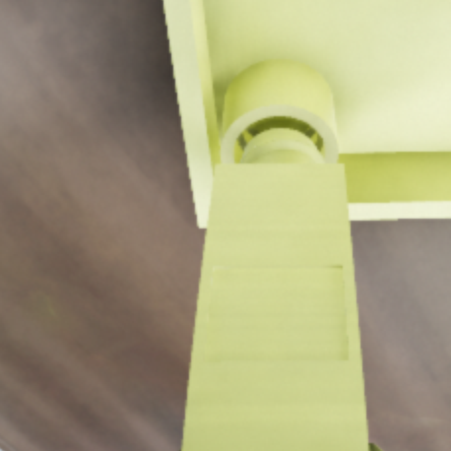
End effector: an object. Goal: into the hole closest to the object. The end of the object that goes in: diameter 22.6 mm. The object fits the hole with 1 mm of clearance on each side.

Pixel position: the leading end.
x=280, y=159

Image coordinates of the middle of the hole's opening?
x=279, y=154

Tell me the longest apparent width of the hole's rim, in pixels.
92

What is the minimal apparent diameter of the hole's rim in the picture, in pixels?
73

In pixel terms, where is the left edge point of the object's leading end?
x=241, y=159

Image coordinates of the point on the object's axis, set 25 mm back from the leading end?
x=279, y=214

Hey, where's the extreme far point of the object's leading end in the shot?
x=280, y=190

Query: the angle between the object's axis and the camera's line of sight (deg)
33

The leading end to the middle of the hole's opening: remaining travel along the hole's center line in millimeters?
3.0 mm

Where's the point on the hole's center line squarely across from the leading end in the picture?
x=279, y=160

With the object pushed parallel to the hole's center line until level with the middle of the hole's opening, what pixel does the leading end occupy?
x=280, y=152

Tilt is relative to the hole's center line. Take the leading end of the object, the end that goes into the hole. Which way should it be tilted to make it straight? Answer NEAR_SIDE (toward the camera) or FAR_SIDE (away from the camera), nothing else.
NEAR_SIDE

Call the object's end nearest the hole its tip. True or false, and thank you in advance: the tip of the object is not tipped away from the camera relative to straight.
False

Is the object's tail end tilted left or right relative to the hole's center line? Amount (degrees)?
1° left

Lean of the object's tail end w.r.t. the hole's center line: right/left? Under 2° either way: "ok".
ok

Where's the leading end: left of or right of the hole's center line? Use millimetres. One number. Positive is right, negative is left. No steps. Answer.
+0.3

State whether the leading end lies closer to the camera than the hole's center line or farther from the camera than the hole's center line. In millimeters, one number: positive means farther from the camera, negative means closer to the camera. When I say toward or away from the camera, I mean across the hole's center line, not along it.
-0.4
